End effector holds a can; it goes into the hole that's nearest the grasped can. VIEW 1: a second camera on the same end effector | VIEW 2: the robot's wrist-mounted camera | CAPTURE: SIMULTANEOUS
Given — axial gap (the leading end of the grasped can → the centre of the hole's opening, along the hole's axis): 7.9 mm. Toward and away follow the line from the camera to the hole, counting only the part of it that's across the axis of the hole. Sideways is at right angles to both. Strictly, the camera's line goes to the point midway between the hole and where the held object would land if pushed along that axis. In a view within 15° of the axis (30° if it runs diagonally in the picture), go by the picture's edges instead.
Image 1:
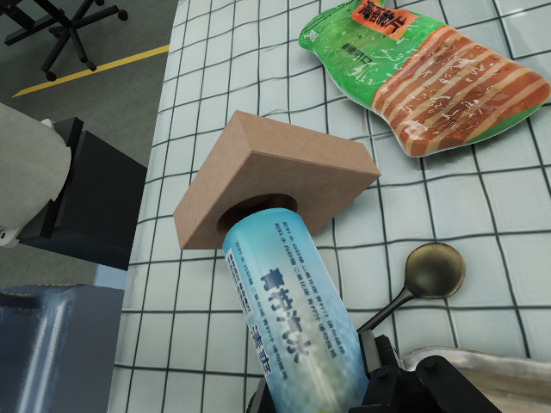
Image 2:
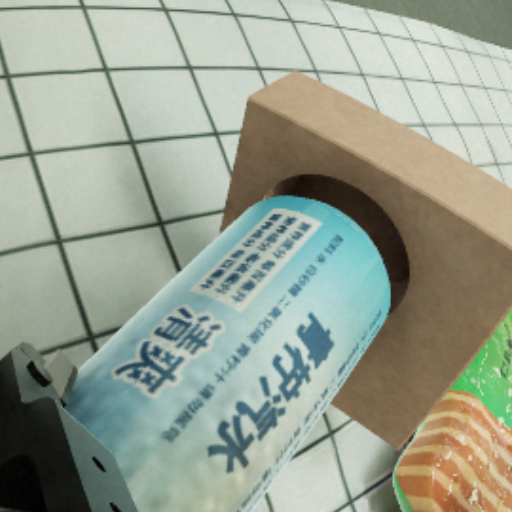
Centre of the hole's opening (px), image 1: [257, 218]
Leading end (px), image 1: [260, 229]
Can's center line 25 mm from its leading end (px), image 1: [274, 264]
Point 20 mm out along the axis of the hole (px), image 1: [267, 245]
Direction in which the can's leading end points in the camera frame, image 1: [-0.36, -0.80, 0.47]
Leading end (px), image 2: [317, 264]
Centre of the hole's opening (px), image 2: [329, 253]
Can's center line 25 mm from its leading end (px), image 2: [275, 313]
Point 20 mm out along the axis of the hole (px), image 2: [297, 287]
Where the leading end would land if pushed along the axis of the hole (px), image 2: [329, 251]
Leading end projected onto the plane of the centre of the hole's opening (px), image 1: [257, 218]
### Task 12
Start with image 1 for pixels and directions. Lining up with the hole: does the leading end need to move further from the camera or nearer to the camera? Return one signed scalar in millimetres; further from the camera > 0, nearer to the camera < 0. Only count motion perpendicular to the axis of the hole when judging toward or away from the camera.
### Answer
0
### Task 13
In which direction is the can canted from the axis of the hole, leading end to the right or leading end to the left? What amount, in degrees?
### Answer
Left, 3°
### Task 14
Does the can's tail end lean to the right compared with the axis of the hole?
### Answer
Yes
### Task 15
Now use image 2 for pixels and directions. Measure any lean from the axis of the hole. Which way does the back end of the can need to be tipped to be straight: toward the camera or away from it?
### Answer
The back end needs to be tipped toward the camera.
